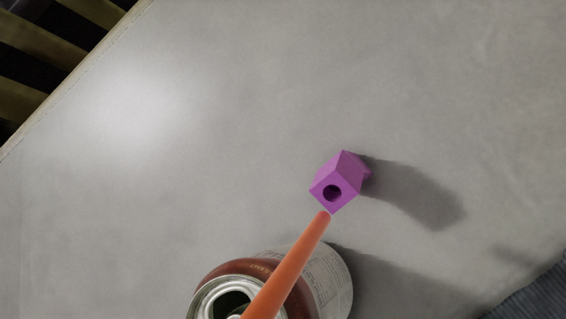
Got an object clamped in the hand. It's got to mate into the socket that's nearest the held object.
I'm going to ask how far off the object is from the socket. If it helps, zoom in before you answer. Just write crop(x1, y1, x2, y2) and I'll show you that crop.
crop(280, 170, 380, 270)
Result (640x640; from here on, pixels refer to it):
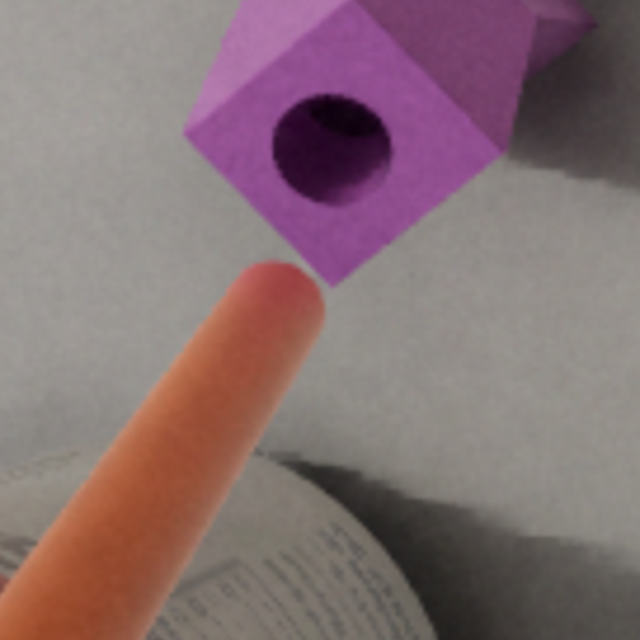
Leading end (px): (275, 309)
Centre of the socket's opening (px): (332, 150)
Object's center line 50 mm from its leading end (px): (165, 476)
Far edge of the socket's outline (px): (314, 202)
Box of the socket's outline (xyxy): [272, 94, 393, 205]
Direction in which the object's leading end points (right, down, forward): [0.22, -0.11, 0.97]
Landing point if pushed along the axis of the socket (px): (330, 147)
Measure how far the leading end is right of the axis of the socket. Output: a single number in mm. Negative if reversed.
-0.2
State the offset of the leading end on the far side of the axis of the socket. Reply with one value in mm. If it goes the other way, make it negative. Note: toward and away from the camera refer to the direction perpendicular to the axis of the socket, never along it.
-0.2
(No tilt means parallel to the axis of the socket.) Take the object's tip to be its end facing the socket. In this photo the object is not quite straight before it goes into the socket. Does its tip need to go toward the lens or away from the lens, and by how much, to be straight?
Toward the lens, 14°
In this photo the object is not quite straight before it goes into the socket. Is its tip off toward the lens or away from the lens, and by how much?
Away from the lens, 14°
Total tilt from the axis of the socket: 14°
